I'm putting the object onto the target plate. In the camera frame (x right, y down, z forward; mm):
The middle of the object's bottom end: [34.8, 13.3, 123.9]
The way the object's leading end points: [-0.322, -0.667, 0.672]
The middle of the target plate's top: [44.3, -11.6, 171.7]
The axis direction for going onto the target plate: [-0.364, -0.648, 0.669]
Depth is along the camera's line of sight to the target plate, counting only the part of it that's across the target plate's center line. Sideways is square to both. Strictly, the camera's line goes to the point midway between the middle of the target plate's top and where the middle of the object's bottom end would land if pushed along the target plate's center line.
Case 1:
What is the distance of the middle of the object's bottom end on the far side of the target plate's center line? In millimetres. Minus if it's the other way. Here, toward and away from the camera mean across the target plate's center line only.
-29
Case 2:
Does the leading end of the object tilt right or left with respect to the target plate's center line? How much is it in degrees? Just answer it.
right, 2.5°
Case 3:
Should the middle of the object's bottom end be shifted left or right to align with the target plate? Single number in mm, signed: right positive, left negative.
13
